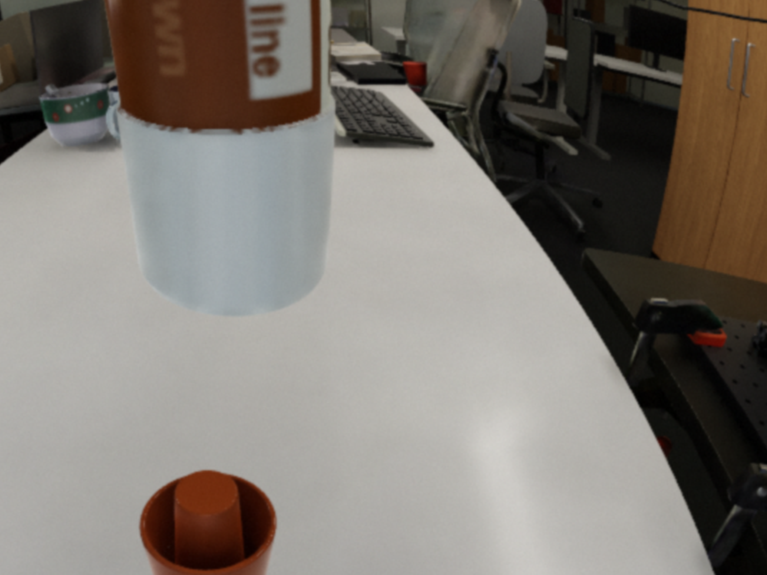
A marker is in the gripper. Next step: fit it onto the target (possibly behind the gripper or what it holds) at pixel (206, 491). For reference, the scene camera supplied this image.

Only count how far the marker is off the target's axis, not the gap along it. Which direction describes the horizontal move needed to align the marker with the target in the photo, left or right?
Left
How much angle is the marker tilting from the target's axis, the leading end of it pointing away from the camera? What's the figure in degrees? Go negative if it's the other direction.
7.8
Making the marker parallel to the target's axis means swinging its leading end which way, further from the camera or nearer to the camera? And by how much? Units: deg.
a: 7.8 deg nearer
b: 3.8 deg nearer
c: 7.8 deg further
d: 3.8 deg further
a
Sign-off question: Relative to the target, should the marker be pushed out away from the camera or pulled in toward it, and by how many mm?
Out away from the camera, 3 mm
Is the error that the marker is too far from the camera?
No
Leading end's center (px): [232, 263]
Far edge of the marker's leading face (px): [227, 218]
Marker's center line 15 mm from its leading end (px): [227, 114]
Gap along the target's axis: 33 mm
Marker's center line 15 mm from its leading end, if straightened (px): [221, 108]
